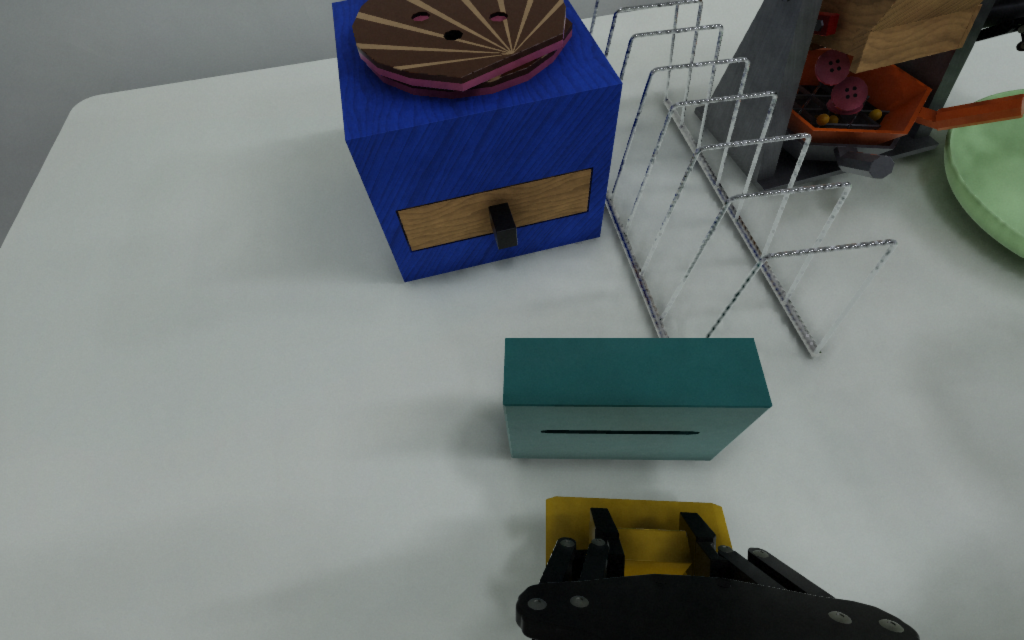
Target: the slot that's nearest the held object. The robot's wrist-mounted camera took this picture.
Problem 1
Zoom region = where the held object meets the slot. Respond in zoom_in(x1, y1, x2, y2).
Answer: zoom_in(470, 290, 820, 640)
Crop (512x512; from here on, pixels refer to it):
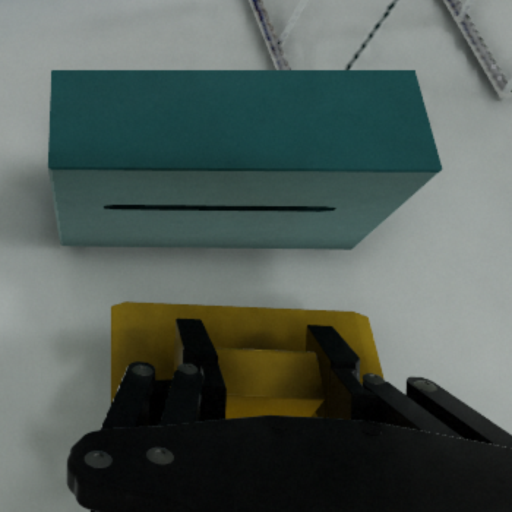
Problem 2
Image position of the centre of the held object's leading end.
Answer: [237, 309]
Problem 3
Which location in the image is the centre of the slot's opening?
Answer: [218, 208]
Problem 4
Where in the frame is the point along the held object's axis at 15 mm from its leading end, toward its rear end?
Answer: [244, 364]
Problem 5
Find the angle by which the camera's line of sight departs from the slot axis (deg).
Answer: 72
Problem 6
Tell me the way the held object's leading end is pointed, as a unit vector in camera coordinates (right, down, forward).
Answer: [0.05, -0.72, 0.69]
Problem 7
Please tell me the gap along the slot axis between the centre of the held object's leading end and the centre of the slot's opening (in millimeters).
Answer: 31
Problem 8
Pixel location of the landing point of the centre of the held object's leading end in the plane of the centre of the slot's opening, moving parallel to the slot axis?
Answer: [226, 200]
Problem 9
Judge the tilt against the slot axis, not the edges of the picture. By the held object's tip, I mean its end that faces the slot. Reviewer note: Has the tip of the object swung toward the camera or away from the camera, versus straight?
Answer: The tip has swung 12° away from the camera.
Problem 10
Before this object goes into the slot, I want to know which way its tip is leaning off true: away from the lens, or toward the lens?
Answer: Away from the lens
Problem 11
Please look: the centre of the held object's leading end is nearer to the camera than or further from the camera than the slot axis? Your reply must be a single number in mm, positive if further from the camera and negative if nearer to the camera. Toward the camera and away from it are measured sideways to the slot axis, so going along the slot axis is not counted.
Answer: -6
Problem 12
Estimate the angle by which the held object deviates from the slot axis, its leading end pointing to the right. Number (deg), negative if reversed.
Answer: -1
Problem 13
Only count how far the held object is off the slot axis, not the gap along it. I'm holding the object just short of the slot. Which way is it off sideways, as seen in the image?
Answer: Right.
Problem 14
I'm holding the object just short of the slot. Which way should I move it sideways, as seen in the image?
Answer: Left.
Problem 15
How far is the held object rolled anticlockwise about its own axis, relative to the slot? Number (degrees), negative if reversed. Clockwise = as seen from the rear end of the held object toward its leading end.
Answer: -1
